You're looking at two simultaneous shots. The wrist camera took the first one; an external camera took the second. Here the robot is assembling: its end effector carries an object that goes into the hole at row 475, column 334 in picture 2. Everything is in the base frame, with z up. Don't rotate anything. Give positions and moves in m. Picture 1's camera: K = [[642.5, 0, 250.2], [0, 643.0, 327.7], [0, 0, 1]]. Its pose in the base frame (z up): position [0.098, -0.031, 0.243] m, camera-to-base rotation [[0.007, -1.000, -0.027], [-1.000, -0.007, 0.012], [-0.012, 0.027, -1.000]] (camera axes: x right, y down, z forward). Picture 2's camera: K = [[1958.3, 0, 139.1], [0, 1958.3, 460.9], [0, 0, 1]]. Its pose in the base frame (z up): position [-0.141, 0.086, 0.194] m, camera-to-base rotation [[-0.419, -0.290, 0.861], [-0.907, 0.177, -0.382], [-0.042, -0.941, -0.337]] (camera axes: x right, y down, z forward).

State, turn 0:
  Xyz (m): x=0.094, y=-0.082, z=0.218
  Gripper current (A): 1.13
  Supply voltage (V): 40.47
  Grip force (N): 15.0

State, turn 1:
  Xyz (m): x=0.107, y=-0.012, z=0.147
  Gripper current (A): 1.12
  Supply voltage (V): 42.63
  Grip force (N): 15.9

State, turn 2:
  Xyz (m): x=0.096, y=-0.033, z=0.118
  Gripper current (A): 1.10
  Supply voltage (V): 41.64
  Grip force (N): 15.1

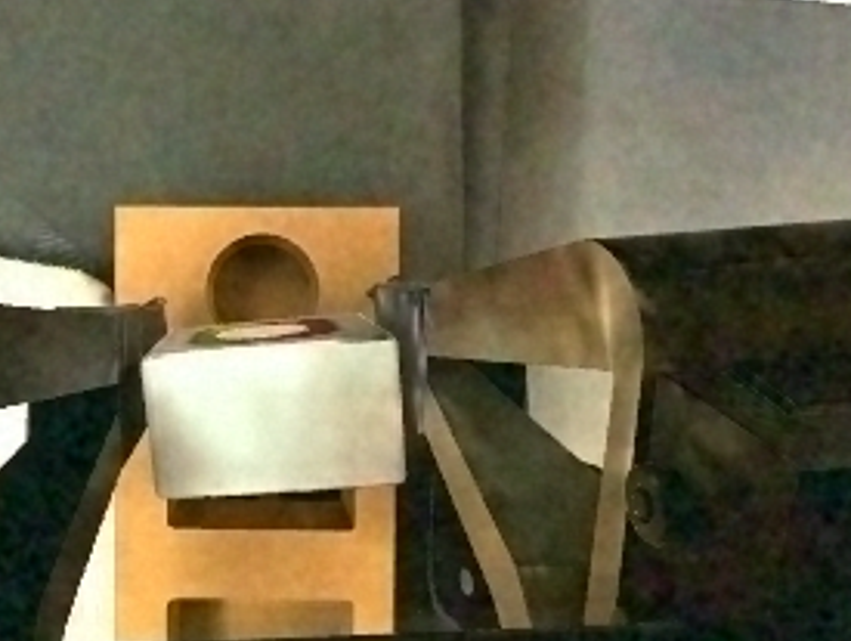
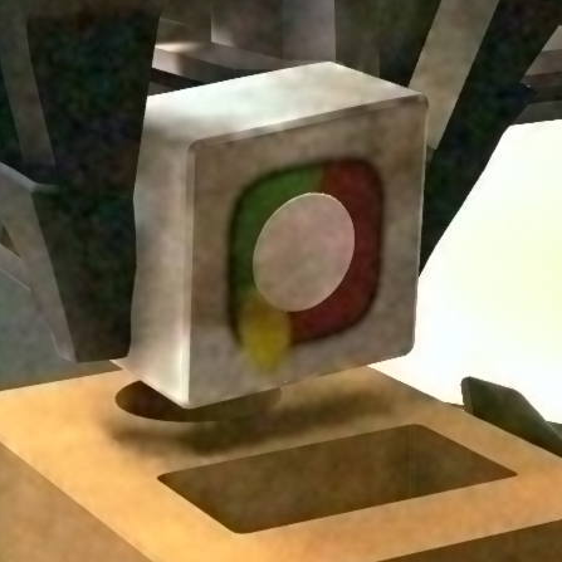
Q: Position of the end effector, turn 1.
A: x=0.107, y=-0.012, z=0.147

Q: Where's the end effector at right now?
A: x=0.096, y=-0.033, z=0.118
